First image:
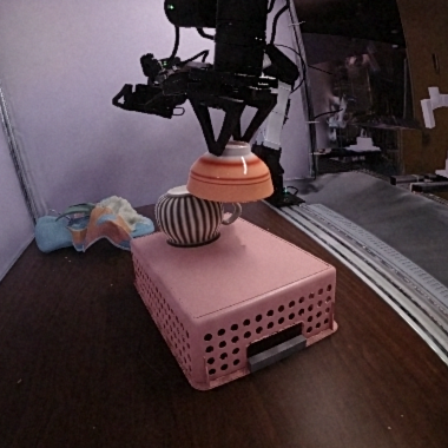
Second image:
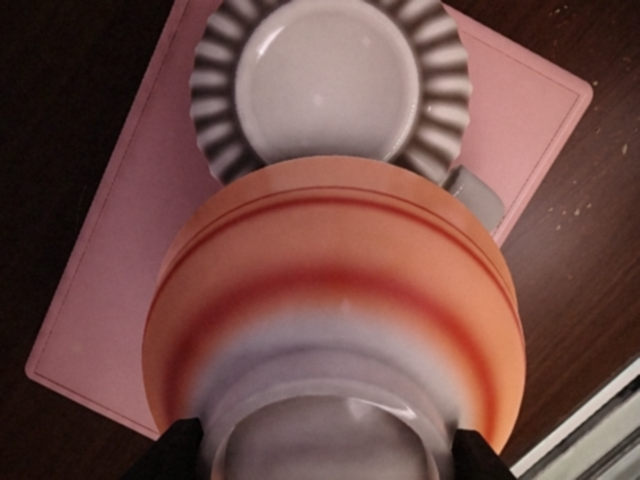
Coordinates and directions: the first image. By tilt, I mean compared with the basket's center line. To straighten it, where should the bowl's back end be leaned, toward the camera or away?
It should be leaned away from the camera.
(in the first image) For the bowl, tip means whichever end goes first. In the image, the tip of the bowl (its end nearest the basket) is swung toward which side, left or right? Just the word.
left
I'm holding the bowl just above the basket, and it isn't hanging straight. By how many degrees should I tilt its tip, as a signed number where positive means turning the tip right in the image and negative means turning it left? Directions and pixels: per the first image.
6.5°
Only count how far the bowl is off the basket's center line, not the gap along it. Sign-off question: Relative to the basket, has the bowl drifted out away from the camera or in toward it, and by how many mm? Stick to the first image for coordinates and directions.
Out away from the camera, 15.1 mm
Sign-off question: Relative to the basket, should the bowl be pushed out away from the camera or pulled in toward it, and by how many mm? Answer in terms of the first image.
In toward the camera, 15.1 mm
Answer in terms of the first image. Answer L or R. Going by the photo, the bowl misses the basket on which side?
R
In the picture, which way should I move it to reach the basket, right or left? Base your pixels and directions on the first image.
left
